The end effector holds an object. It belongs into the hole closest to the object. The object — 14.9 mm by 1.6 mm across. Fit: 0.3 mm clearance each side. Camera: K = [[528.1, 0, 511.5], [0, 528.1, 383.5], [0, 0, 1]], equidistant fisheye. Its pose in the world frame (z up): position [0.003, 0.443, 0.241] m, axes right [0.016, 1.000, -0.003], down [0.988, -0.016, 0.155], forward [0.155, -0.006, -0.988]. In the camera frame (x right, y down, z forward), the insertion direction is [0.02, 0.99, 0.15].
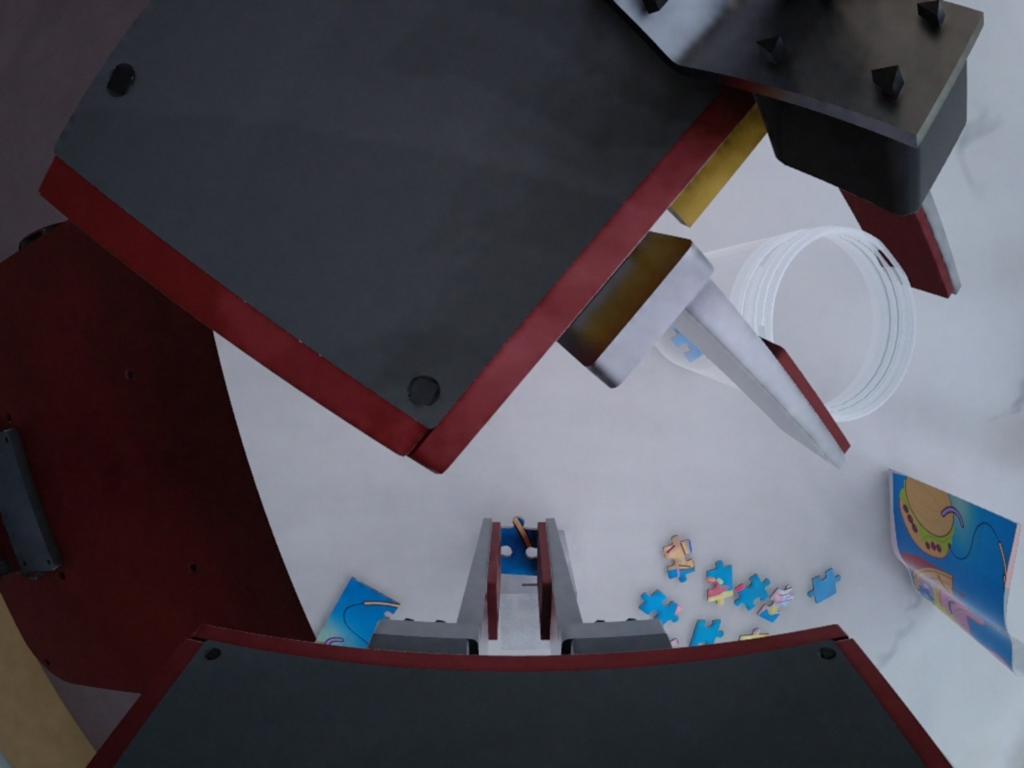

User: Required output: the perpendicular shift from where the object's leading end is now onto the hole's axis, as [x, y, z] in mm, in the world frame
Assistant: [0.0, 9.1, -8.1]
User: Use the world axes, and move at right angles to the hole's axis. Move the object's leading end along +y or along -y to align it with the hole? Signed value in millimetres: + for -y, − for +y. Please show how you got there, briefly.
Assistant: Move right ≈ 8.8 mm, along [0.00, 1.00, 0.03]
Move farther from the camera ≈ 8.3 mm, along [0.00, 0.03, -1.00]
y: 8.8 × 1.0 + 8.3 × 0.03 = 9.0 mm
Final answer: -9.0
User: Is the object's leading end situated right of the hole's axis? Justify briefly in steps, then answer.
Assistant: Leading end at (518, 574), hole at (541, 584)
Gap along the axis ≈ 9.8 mm
Pushed straight in, it lands at (519, 595)
Its miss has a component of 22.3 px left
Scale that way ≈ 2.52 px/mm
Offset = 22.3 / 2.52 = 8.8 mm
Final answer: no
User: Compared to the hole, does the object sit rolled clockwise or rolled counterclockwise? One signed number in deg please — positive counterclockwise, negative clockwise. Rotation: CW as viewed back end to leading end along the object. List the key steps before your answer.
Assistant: Across its leading end, its midline runs from (499, 572) to (538, 575)
Matched to the hole, that would run from (499, 574) to (538, 573)
So it's rolled about 8° clockwise
Final answer: -8
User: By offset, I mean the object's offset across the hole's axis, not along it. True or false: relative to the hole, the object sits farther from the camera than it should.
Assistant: False
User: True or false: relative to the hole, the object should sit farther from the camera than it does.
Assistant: True
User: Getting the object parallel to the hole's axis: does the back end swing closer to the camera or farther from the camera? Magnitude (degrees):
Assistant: farther, 3 degrees
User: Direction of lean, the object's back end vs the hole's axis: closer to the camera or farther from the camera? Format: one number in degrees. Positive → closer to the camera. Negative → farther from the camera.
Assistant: 3
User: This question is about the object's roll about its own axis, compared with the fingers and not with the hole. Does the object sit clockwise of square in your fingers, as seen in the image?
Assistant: Yes
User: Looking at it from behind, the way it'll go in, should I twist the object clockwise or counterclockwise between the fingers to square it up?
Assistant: counterclockwise
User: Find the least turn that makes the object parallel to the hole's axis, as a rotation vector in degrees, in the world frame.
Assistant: [0, -3, 1]
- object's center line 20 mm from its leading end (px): (518, 528)
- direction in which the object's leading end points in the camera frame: [0.01, 0.98, 0.20]
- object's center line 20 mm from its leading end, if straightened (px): (518, 527)
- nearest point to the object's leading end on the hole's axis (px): (541, 563)
